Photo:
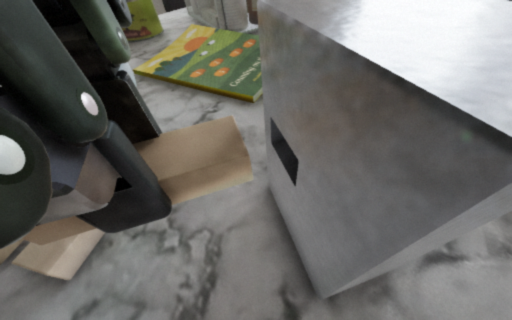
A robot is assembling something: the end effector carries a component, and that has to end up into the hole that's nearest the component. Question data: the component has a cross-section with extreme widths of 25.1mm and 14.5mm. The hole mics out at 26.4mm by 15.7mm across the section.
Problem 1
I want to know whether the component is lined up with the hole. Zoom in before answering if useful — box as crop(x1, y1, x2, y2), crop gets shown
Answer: crop(80, 40, 330, 290)
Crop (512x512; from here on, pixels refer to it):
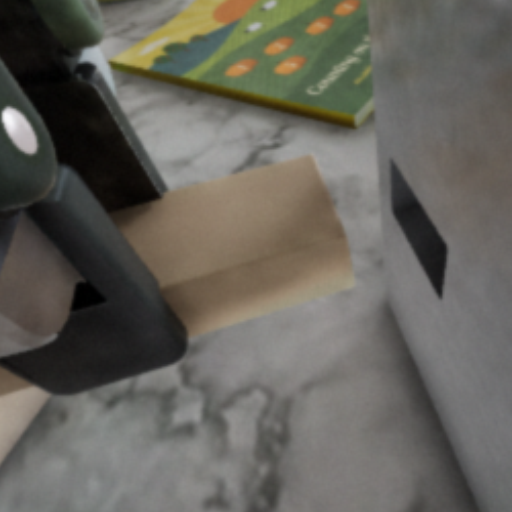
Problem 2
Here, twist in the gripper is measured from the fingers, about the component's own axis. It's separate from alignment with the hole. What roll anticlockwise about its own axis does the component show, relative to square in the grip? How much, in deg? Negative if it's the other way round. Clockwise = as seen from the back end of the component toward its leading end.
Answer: 2
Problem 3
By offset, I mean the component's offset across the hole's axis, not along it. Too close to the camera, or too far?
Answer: Too far.
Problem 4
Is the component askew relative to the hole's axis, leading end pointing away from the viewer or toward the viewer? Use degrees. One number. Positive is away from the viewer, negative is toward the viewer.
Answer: 0
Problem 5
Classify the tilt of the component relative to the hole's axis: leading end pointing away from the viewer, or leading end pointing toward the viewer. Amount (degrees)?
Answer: 0°
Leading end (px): (334,217)
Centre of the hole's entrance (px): (414,226)
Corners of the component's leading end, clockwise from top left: (313,151), (347,236), (356,288), (325,204)
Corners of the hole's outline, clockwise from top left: (389,155), (448,247), (441,301), (391,211)
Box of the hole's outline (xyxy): [389, 155, 448, 301]
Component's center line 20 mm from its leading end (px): (233,246)
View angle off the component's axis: 85°
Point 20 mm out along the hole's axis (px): (315,255)
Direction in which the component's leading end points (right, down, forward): [0.95, -0.28, 0.13]
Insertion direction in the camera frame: [0.95, -0.28, 0.14]
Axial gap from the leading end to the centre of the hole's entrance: 14.3 mm
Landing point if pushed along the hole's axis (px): (402,197)
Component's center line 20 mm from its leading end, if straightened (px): (232,246)
